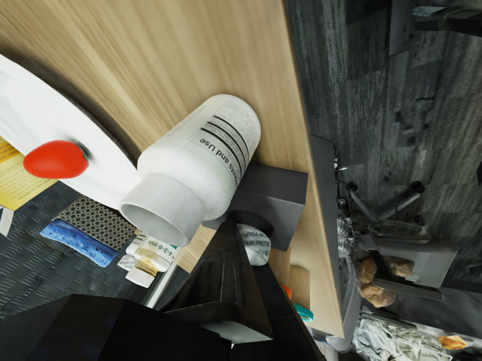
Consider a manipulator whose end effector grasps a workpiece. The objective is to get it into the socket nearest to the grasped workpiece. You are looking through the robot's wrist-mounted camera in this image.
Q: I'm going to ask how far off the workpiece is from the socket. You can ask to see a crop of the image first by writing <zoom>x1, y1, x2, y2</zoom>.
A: <zoom>200, 170, 300, 270</zoom>
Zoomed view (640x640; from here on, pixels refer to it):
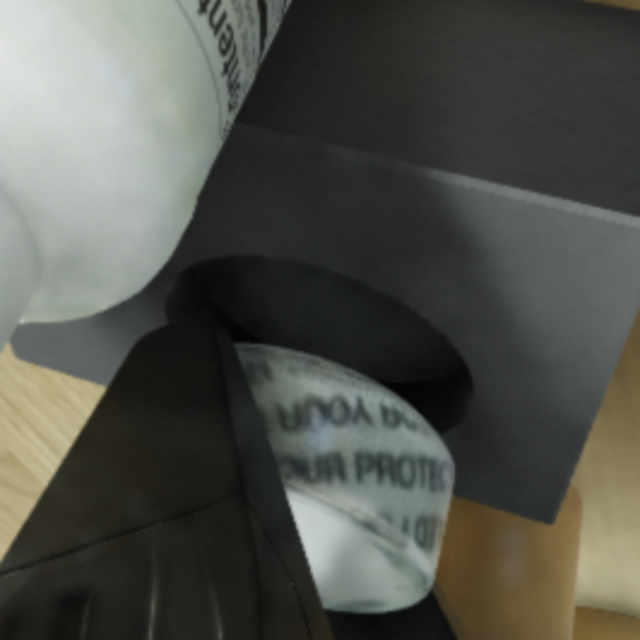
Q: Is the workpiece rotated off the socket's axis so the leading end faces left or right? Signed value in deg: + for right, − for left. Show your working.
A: Leading end at (301, 419)
10 mm back along its center line: (279, 495)
If it were straight, that would be at (276, 493)
The difference has a component of 3.2 px right
At about 8.37 px/mm, that's 3.2 / 8.37 = 0.4 mm
Its tail end leans asin(0.4 / 10) = 2° that way, so its leading end points left
So: -2
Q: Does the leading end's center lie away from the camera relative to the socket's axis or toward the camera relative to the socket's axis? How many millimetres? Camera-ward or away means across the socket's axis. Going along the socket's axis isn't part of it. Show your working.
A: Leading end at (301, 419), socket at (313, 355)
Gap along the axis ≈ 10.3 mm
Pushed straight in, it lands at (325, 350)
Its miss has a component of 9.1 px toward the camera
Scale that way ≈ 3.59 px/mm
Offset = 9.1 / 3.59 = 2.5 mm
So: toward, 2.5 mm
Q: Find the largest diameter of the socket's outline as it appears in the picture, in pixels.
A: 326 px
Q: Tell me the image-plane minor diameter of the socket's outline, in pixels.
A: 154 px
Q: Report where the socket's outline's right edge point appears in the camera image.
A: (468, 413)
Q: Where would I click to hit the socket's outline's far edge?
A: (291, 421)
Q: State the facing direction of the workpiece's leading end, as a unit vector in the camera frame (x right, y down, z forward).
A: [0.29, -0.70, 0.65]
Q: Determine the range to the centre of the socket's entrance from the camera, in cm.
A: 15.1 cm
